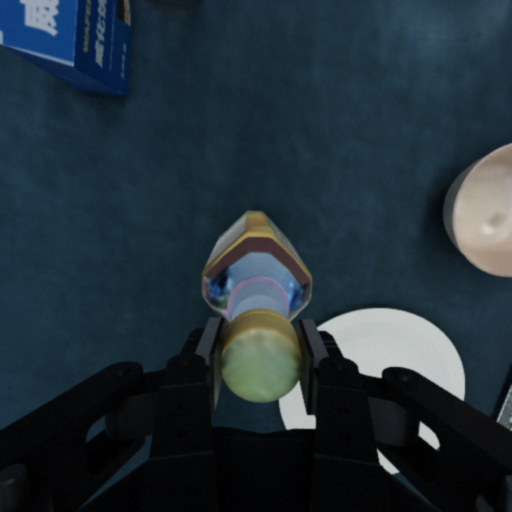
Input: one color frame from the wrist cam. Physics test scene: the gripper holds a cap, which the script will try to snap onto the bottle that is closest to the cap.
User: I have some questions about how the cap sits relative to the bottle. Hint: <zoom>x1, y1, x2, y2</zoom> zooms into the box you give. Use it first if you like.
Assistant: <zoom>200, 270, 330, 400</zoom>
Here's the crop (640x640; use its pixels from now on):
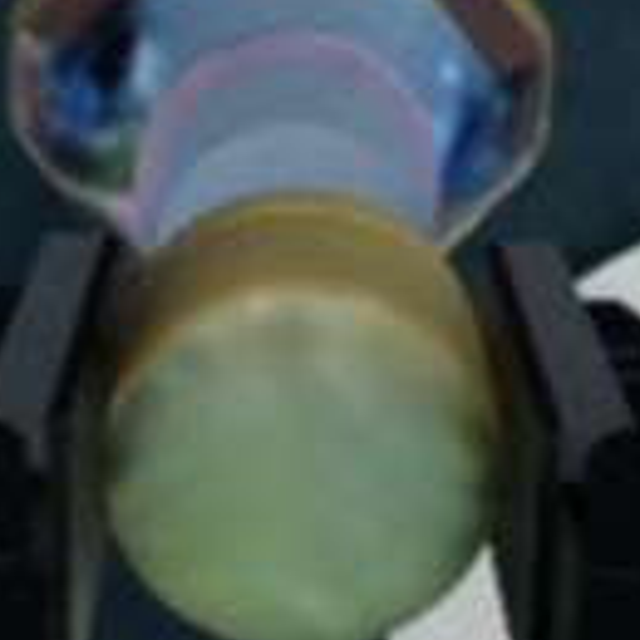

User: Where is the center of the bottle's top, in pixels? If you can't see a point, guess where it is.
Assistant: [292, 251]

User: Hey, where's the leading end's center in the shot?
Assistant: [297, 358]

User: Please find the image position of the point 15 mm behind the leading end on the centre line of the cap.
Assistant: [299, 439]

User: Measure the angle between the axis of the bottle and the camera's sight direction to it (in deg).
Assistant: 23

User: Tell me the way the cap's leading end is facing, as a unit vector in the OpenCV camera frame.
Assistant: [0.00, -0.19, 0.98]

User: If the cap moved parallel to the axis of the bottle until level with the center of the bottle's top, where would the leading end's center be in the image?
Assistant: [293, 271]

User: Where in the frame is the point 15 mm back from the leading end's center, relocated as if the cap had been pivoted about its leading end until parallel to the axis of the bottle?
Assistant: [301, 441]

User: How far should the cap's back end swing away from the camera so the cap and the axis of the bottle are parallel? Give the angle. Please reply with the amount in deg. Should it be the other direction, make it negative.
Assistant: 1

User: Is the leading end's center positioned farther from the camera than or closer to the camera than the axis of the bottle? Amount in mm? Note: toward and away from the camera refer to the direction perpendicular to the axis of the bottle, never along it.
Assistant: 2.1 mm farther

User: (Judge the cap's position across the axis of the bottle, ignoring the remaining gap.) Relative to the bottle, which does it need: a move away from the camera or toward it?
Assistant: toward
